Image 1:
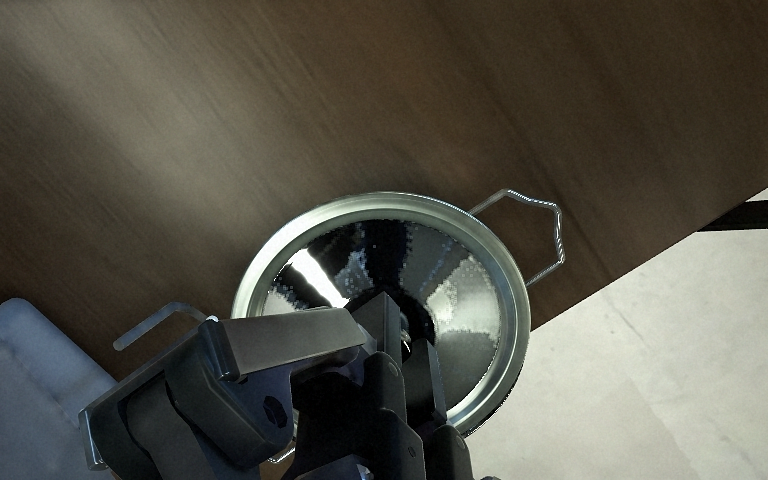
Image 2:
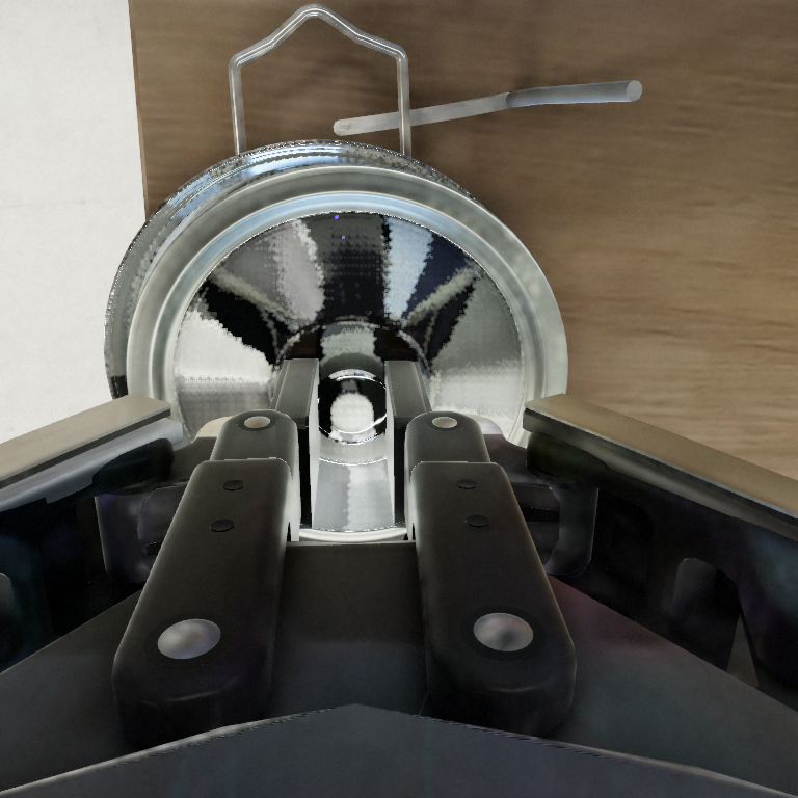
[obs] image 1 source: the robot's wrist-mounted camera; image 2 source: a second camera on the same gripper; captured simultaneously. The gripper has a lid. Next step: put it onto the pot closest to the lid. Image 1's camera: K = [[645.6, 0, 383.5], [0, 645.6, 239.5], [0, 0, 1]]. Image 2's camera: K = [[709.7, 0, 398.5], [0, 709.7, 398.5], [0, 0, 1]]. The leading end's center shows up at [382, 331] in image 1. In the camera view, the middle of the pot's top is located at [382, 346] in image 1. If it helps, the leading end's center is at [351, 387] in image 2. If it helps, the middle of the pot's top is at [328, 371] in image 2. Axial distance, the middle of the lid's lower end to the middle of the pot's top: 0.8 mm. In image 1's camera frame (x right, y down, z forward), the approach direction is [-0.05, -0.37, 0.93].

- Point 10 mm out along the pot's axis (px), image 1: [384, 363]
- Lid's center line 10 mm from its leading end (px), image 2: [352, 406]
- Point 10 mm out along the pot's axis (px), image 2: [327, 388]
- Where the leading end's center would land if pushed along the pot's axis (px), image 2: [351, 386]
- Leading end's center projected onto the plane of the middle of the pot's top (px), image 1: [381, 330]
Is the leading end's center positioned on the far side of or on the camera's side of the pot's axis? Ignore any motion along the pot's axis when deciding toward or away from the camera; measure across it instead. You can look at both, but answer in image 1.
Camera's side
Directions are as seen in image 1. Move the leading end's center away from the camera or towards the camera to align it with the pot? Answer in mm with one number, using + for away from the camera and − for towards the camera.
6
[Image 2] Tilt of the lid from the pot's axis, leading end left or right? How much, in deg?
0°
